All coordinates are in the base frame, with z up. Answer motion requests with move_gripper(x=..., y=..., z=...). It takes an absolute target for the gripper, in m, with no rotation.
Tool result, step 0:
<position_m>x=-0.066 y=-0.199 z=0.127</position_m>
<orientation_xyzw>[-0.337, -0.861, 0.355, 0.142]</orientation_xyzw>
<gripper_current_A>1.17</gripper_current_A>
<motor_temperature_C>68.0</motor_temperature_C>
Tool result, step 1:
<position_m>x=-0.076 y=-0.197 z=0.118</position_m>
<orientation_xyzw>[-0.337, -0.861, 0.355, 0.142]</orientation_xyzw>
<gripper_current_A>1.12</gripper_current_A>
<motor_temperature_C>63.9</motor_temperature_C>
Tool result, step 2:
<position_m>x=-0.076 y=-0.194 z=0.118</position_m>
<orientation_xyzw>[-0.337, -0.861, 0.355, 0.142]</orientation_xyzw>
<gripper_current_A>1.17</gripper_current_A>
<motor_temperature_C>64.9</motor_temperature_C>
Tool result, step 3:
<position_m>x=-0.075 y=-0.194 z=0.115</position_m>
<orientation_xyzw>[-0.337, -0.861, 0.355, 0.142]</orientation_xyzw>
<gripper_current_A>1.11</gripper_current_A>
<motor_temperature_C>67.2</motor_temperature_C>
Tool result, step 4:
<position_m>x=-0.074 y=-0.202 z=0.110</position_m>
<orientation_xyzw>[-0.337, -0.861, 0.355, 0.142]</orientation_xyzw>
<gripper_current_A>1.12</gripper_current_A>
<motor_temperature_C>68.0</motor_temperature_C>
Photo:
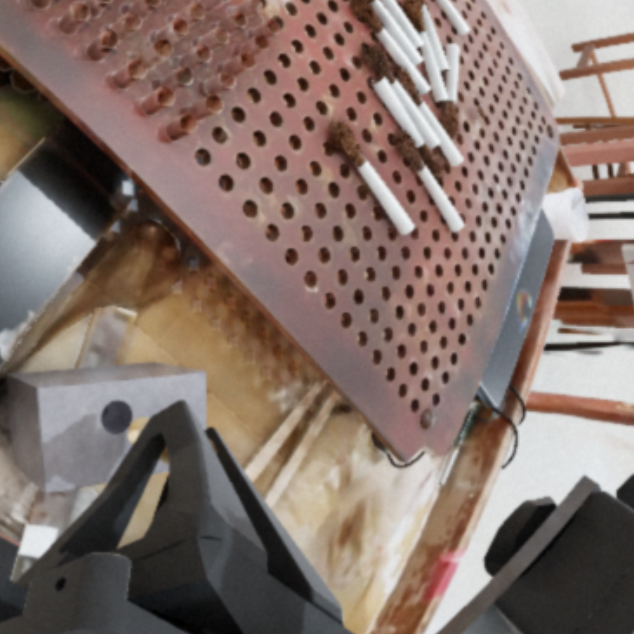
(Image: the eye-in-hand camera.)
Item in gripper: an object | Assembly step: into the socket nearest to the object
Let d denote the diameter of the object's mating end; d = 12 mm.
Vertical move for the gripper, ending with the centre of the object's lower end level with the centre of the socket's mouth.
move_gripper(x=-0.074, y=-0.202, z=0.096)

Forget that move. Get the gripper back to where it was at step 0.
move_gripper(x=-0.066, y=-0.199, z=0.127)

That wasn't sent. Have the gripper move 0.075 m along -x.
move_gripper(x=-0.149, y=-0.202, z=0.110)
